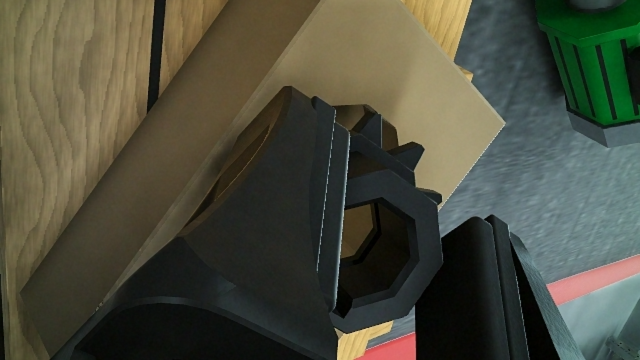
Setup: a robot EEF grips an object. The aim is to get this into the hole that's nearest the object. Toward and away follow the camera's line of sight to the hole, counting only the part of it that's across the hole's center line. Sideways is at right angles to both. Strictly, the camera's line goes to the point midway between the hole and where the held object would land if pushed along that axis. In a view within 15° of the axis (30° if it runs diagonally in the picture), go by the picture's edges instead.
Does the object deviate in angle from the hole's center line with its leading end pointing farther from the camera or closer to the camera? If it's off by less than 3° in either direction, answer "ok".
farther

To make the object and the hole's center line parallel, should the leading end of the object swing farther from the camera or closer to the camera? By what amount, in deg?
27° closer

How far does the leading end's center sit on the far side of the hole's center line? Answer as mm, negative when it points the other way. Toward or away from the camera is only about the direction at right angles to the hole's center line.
-11.7

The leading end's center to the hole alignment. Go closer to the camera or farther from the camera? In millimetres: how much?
11.7 mm farther
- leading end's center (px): (330, 219)
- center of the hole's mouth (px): (316, 204)
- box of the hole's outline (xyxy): [217, 105, 401, 294]
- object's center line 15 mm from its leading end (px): (350, 237)
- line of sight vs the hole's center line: 51°
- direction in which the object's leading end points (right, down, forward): [-0.30, -0.23, 0.93]
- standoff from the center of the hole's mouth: 16.2 mm
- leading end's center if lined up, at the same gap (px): (351, 235)
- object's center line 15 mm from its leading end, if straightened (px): (367, 252)
